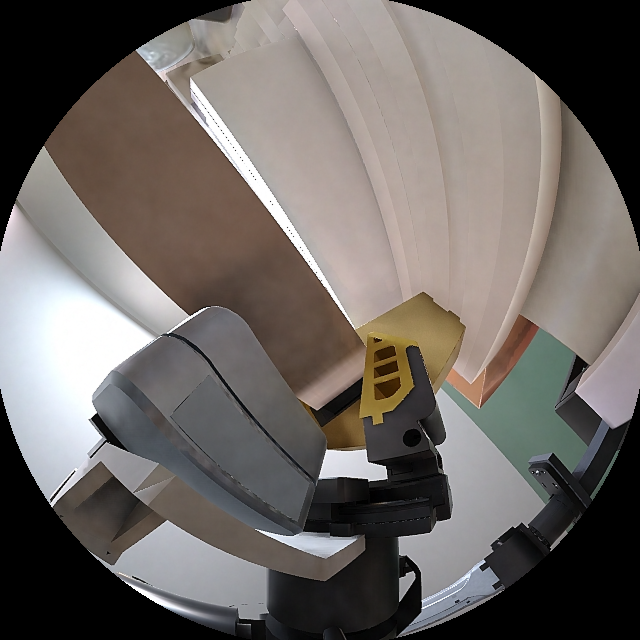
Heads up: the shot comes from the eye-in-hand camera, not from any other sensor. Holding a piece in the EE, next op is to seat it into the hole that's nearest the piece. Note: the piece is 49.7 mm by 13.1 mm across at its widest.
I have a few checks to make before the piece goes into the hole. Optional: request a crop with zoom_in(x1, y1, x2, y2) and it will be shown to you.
zoom_in(100, 100, 450, 450)
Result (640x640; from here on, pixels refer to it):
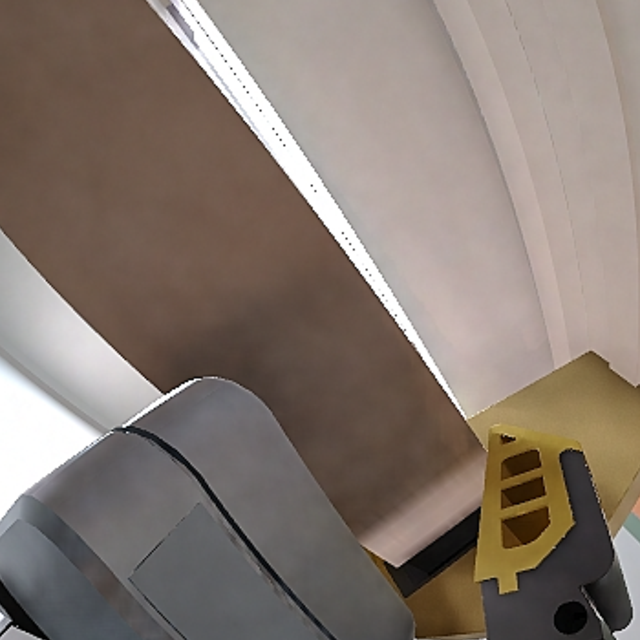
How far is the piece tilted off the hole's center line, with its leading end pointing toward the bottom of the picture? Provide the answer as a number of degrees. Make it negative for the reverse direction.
+8.6
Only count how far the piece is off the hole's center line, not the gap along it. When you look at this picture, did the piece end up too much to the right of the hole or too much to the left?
left
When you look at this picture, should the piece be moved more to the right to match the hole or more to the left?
right
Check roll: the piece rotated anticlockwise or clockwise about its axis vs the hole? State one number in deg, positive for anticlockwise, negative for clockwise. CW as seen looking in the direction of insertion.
-2.5
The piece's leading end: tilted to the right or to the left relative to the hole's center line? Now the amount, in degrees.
6.7° right
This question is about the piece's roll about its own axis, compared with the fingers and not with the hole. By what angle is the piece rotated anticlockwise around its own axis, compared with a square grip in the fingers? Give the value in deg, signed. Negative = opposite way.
+25.6
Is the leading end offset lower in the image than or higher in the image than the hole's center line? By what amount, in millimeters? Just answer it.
5.0 mm higher
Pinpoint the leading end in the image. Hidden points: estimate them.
[444, 515]
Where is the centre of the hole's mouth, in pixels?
[460, 529]
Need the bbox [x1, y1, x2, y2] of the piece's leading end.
[384, 461, 509, 568]
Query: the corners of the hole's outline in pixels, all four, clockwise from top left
[395, 557], [502, 472], [526, 498], [414, 587]
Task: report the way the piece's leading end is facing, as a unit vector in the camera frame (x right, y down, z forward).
[0.51, 0.61, 0.61]
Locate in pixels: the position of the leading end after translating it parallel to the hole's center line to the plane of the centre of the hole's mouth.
[448, 518]
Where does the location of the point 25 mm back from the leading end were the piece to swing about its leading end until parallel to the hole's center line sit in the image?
[418, 491]
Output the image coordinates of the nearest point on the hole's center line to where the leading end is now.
[456, 527]
